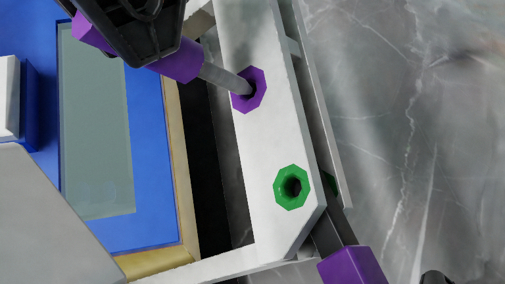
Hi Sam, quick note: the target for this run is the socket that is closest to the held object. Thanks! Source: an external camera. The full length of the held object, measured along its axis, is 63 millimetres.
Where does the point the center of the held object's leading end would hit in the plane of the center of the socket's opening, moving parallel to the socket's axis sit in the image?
(252,91)

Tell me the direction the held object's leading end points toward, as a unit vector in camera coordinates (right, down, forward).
[0.65, 0.22, 0.72]

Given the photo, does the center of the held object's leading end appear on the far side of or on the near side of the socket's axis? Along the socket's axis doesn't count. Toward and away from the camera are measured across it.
Near side

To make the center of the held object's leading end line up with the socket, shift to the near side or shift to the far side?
Far side

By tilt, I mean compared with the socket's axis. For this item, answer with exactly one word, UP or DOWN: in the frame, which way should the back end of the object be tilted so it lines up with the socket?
DOWN

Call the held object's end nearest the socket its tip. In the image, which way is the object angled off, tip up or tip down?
Tip down

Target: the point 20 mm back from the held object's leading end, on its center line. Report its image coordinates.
(209,72)

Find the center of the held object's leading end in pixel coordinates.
(250,91)

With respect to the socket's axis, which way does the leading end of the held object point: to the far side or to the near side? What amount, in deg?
1.3° to the near side

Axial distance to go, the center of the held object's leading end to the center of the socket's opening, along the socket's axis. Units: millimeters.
1.1 mm

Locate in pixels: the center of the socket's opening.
(247,89)
